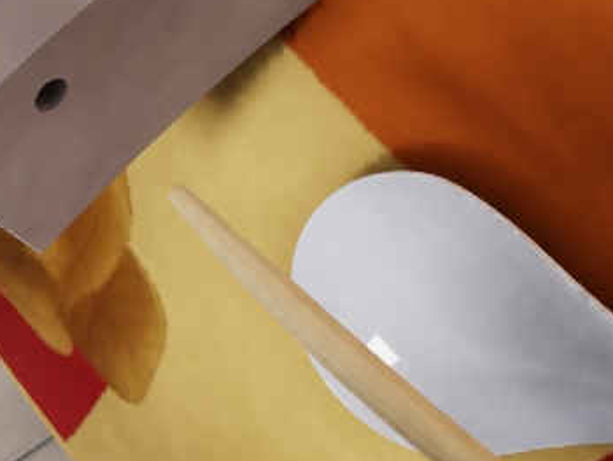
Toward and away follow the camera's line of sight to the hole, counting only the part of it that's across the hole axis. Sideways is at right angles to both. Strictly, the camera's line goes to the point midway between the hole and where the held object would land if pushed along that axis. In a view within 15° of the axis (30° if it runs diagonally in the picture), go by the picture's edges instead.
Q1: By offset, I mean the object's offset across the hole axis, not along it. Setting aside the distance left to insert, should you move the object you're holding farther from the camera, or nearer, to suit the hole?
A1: Nearer
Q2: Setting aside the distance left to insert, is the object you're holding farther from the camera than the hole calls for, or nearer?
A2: Farther
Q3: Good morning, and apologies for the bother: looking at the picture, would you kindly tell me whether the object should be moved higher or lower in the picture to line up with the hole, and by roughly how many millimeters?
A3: Lower, by 4 mm
